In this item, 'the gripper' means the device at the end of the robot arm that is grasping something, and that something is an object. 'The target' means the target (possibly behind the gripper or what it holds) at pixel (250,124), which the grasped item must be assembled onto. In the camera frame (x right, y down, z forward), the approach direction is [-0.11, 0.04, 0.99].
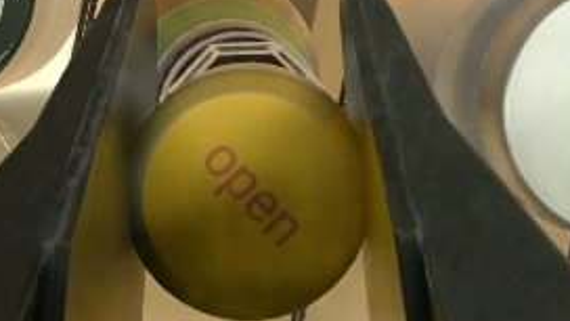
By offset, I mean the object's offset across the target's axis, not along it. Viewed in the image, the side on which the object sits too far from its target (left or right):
Left

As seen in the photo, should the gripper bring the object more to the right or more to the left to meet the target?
It should bring it more to the right.

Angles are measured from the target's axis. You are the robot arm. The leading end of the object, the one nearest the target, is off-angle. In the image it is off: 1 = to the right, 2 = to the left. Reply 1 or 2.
1

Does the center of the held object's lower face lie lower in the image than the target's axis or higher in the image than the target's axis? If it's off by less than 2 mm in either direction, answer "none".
Lower

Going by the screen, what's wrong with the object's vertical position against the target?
It's low

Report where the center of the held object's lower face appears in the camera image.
[249, 177]

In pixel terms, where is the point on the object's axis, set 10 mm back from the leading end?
[247, 193]

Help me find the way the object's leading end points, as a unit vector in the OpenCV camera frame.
[0.02, 0.02, 1.00]

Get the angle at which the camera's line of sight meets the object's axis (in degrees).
11°

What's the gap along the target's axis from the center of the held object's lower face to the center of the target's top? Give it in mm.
Can't tell exactly from nearly end-on: probably 10 to 26 mm. A side view would settle it.

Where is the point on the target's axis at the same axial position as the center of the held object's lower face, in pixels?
[261, 137]

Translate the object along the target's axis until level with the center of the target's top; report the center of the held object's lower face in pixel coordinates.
[239, 160]
